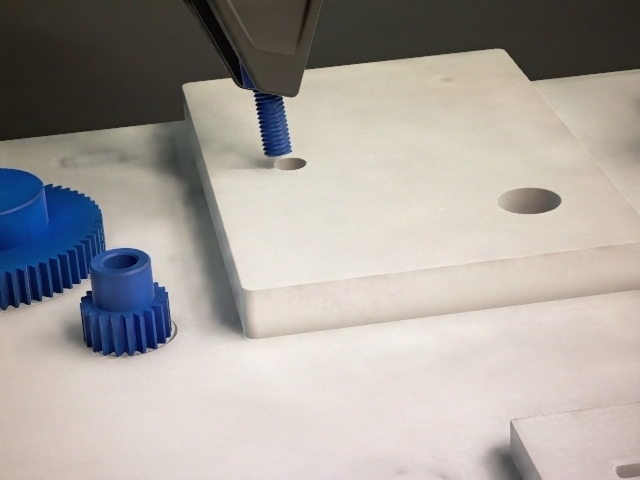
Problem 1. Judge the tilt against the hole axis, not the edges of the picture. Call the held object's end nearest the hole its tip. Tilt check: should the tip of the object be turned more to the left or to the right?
left

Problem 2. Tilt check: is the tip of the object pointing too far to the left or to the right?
right

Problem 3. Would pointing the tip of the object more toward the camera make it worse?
Yes

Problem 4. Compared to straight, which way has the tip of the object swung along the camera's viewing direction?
Toward the camera

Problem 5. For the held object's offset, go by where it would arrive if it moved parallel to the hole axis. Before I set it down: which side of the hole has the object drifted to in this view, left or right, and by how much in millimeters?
Left, 3 millimeters

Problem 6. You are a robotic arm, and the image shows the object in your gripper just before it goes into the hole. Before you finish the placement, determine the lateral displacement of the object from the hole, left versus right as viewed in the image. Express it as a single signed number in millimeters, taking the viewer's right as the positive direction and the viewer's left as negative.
-3 mm
